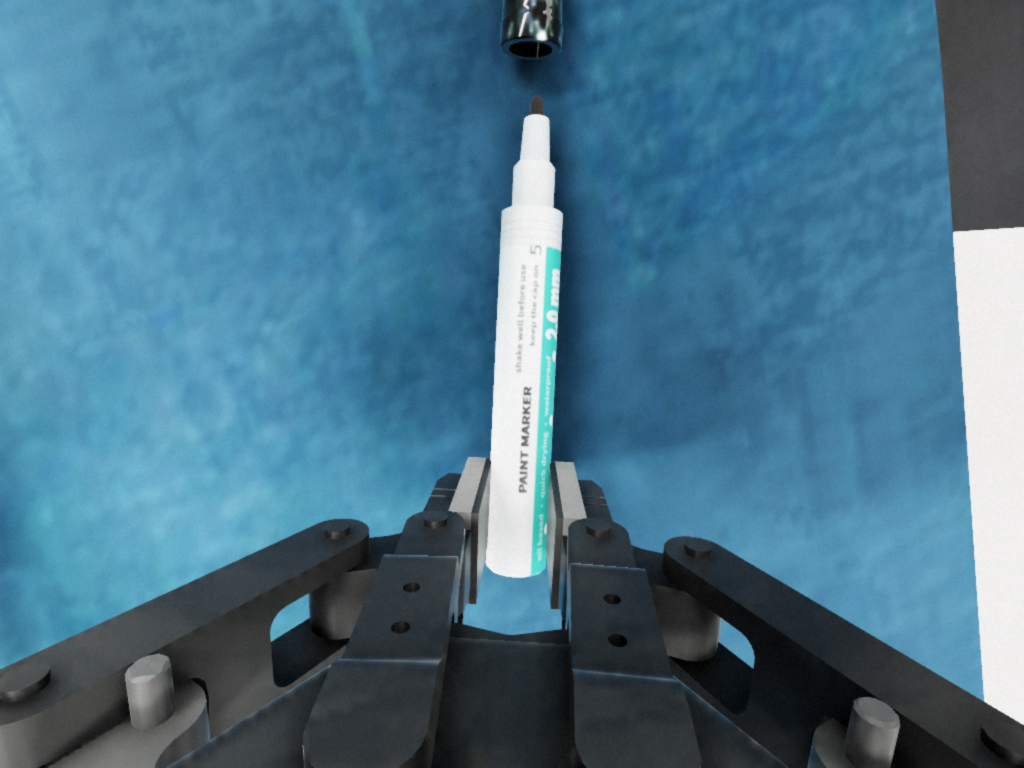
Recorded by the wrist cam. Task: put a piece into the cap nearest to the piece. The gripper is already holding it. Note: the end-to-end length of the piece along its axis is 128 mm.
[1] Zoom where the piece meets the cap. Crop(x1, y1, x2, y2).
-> crop(430, 0, 650, 220)
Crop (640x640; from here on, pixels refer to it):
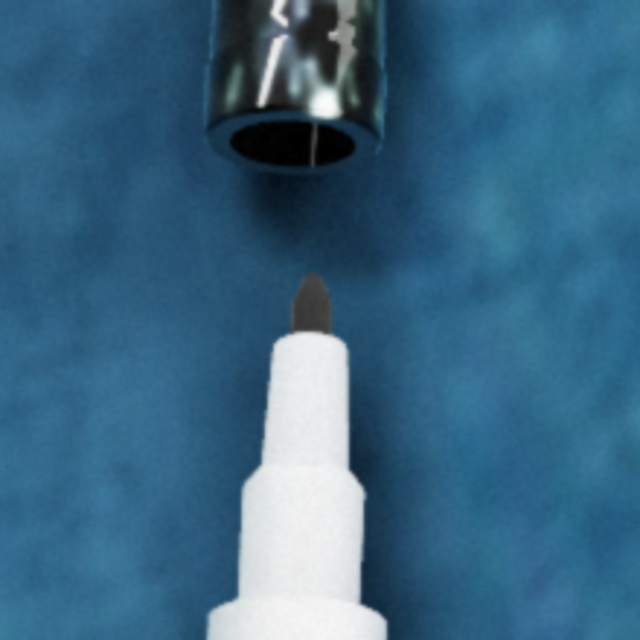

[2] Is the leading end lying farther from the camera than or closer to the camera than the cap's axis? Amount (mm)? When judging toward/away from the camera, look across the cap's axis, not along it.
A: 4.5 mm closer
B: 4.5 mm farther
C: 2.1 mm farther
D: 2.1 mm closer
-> D

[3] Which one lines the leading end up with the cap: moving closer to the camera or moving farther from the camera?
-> farther

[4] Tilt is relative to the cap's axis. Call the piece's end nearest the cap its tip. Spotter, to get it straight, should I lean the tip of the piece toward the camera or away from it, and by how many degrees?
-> Toward the camera, 11°

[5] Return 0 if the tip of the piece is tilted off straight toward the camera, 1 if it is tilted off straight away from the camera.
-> 1

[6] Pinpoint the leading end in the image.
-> (313, 277)

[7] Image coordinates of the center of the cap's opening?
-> (292, 144)

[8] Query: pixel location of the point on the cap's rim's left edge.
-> (229, 141)

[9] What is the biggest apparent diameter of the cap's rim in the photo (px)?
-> 125 px

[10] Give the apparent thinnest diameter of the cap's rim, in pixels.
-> 46 px

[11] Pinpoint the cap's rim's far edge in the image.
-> (292, 167)

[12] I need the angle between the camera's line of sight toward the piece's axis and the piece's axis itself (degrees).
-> 64 deg

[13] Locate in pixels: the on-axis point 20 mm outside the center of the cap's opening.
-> (281, 378)

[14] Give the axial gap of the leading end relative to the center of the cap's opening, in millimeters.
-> 11.7 mm

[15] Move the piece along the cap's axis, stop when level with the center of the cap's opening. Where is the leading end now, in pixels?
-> (320, 137)

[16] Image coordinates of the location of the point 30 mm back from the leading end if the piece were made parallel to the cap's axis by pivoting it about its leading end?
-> (296, 617)
